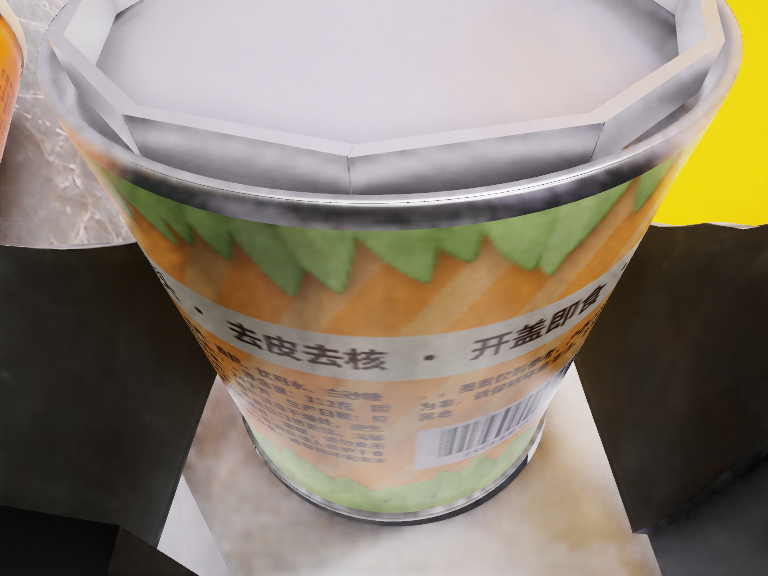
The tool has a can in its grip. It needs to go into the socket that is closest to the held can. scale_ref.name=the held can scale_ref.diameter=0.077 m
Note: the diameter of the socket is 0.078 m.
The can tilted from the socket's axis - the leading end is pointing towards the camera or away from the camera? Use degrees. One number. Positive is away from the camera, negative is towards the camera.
+8
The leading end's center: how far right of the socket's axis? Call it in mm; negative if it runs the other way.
-0.5
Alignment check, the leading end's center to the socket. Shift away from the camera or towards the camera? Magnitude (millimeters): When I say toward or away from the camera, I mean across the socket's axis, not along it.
0.5 mm away
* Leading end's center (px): [392, 356]
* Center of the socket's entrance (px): [394, 370]
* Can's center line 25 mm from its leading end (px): [391, 295]
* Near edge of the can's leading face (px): [391, 522]
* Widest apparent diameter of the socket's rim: 304 px
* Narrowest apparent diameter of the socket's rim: 251 px
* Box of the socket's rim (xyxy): [243, 273, 546, 525]
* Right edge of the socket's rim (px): [543, 372]
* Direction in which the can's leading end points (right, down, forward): [0.03, 0.63, 0.78]
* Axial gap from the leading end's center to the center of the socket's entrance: 6.7 mm
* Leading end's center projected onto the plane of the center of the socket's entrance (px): [392, 372]
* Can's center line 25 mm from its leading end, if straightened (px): [392, 283]
